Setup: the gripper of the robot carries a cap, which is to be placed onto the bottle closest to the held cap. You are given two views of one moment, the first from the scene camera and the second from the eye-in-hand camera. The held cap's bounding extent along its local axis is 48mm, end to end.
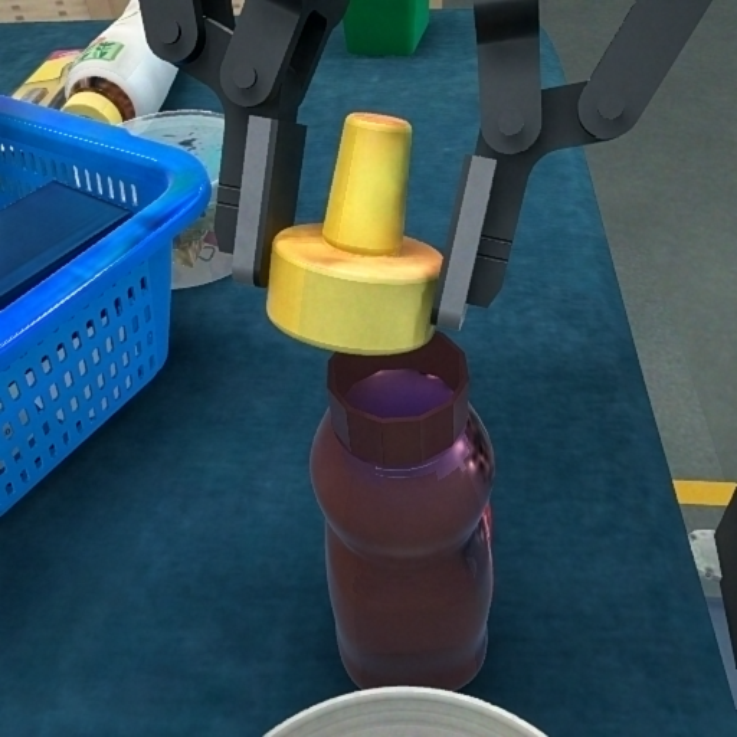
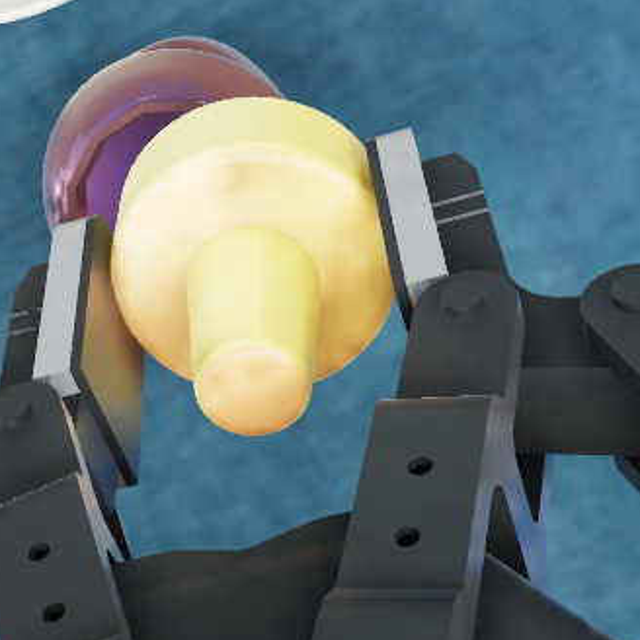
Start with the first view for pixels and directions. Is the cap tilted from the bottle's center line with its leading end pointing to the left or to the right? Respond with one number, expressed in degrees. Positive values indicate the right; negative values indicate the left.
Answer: -12
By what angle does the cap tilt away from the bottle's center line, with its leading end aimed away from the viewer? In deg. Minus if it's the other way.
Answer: -19
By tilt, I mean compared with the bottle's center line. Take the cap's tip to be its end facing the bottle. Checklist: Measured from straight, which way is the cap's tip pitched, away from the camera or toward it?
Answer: The tip is pitched 19° toward the camera.
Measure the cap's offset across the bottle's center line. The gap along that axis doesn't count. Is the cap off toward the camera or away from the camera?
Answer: away from the camera
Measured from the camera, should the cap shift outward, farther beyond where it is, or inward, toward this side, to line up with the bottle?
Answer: Inward
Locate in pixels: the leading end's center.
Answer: (350, 322)
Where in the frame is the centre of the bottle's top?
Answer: (397, 369)
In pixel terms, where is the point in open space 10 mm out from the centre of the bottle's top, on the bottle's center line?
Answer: (395, 339)
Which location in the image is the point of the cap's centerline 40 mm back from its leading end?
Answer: (374, 155)
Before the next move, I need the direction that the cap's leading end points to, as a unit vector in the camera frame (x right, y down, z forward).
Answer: [-0.14, 0.90, 0.41]
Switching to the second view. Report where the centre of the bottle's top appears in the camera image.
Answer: (174, 210)
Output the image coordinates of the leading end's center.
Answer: (254, 216)
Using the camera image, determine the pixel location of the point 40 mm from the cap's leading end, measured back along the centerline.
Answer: (253, 359)
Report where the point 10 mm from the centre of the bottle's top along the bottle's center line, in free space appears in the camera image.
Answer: (170, 215)
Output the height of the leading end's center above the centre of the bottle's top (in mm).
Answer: 10 mm
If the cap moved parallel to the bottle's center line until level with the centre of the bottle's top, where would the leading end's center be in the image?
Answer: (254, 211)
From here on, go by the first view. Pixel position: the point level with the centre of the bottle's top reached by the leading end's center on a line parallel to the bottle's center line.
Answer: (353, 352)
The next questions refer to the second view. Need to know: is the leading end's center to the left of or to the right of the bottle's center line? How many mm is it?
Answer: right, 13 mm
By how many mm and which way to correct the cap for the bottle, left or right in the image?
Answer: 13 mm left
